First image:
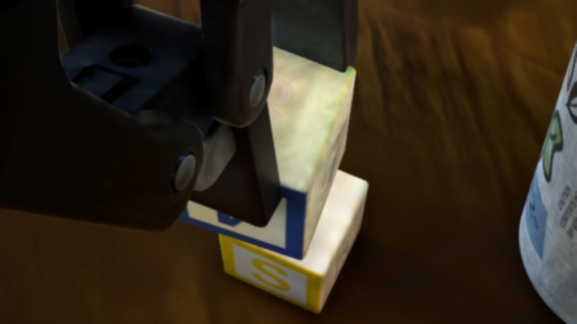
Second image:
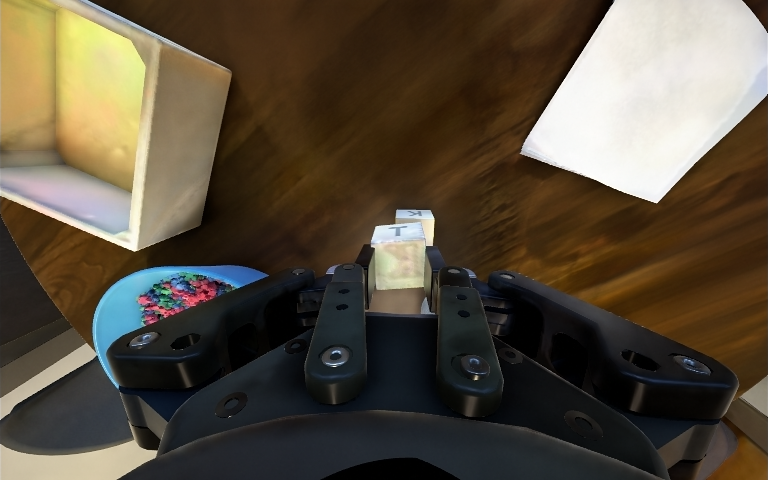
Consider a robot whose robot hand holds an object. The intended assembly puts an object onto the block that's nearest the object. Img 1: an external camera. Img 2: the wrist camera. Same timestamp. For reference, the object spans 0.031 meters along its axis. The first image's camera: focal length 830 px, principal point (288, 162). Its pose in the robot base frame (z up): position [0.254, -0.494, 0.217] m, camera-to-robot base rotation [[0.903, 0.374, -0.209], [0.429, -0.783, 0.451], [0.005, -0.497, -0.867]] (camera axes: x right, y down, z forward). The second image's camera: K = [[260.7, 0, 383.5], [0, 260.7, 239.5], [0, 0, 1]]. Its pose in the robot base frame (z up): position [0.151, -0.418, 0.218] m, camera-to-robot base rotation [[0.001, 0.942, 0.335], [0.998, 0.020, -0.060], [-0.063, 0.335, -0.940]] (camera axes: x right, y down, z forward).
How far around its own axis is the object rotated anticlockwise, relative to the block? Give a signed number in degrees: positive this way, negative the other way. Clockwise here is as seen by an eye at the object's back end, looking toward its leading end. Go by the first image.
+6.2
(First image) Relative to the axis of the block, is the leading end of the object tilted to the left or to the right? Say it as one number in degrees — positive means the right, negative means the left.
-0.3
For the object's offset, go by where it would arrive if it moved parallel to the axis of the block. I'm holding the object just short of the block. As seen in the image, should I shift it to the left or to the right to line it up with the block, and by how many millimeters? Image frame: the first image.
To the right, 8 mm
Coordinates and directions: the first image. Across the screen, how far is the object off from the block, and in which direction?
8 mm to the left
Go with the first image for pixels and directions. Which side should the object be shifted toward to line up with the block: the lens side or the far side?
the far side
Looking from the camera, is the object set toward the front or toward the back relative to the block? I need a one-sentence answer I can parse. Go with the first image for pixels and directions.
It is set toward the front.
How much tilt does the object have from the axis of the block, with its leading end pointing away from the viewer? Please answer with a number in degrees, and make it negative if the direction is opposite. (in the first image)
-0.3
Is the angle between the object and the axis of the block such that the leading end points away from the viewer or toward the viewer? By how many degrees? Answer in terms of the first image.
0.3 deg toward
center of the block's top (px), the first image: (294, 204)
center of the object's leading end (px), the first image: (261, 183)
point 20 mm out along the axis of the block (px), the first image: (295, 166)
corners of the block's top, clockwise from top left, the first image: (267, 138), (370, 180), (323, 277), (215, 229)
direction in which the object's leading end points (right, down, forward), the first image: [-0.01, 0.50, 0.86]
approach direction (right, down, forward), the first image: [0.00, 0.50, 0.87]
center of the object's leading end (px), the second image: (399, 245)
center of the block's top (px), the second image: (414, 236)
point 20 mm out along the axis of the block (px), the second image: (415, 246)
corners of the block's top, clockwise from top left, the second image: (395, 217), (435, 218), (432, 255), (394, 254)
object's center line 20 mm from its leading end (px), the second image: (400, 257)
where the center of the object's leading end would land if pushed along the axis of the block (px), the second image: (400, 232)
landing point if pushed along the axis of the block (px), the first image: (264, 235)
